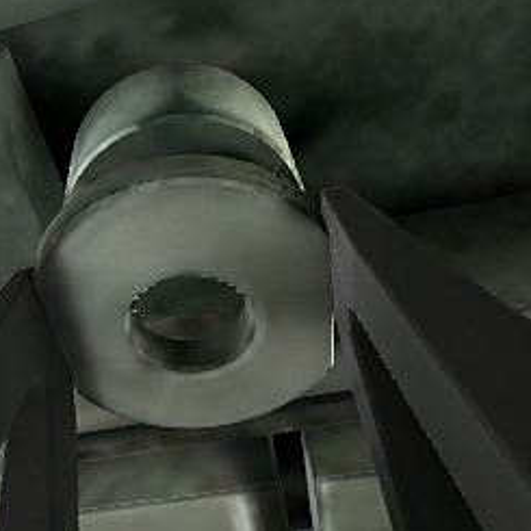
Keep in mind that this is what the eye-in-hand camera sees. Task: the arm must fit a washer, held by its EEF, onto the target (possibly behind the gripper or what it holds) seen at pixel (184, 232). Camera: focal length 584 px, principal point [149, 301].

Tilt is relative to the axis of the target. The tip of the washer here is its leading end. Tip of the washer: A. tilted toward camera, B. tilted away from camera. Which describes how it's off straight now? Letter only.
B
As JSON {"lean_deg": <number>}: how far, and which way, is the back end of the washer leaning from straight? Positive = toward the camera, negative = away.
{"lean_deg": 3}
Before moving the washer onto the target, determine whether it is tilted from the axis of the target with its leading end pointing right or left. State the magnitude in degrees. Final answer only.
right, 1 degree
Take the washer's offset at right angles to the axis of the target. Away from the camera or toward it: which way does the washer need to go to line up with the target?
toward
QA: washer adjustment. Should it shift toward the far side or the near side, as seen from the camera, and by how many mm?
Near side, 2 mm
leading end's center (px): [187, 295]
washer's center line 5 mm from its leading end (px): [188, 317]
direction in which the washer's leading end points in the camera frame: [0.02, -0.64, 0.77]
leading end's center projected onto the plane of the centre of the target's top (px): [183, 241]
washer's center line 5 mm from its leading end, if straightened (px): [189, 318]
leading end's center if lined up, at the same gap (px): [188, 285]
